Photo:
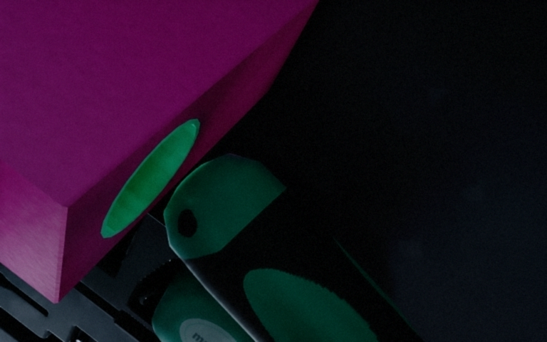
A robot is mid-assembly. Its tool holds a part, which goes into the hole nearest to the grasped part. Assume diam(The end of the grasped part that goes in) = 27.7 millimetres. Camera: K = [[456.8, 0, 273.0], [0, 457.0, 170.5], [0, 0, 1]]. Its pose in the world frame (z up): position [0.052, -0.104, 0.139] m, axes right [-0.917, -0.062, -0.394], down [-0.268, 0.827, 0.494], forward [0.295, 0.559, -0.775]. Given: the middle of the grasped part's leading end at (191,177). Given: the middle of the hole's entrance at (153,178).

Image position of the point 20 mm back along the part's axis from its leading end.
(253,243)

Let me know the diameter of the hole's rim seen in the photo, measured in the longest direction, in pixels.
137 px

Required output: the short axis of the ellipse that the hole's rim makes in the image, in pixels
30 px

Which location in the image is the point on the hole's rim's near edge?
(138,169)

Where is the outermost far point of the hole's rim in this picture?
(165,184)

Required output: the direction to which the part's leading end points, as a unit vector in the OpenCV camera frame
[-0.69, -0.72, 0.06]

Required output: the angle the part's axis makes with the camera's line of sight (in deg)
80 degrees

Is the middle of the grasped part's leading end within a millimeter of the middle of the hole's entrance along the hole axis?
no

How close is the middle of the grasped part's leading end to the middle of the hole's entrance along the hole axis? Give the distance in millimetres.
6.0 mm

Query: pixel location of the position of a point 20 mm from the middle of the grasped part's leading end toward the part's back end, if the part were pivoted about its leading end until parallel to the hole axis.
(263,231)

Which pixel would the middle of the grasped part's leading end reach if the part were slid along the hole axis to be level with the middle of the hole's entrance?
(170,161)

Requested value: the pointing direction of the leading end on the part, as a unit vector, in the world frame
[0.84, -0.52, -0.13]

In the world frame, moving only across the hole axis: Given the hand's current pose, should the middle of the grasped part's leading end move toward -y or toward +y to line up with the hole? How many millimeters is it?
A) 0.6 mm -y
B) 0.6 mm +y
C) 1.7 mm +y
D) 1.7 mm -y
C

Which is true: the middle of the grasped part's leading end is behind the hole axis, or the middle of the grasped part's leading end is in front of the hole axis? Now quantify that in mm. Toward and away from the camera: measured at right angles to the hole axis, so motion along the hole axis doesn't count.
behind, 2.2 mm

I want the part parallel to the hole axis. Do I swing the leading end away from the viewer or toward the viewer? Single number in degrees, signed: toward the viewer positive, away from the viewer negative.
1

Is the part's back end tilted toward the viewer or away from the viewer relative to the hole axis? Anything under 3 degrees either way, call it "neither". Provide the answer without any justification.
neither

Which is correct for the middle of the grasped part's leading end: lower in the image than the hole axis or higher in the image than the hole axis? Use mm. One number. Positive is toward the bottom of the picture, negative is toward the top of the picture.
-5.1

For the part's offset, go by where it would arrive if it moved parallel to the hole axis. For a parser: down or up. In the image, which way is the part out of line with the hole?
up

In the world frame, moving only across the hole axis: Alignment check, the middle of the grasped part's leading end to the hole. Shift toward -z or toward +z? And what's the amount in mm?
+z, 5.2 mm

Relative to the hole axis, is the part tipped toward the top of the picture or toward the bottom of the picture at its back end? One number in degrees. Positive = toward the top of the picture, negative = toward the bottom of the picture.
-10

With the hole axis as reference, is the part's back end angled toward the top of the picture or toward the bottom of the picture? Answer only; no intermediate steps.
down

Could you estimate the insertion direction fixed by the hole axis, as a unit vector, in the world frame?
[0.90, -0.43, 0.00]
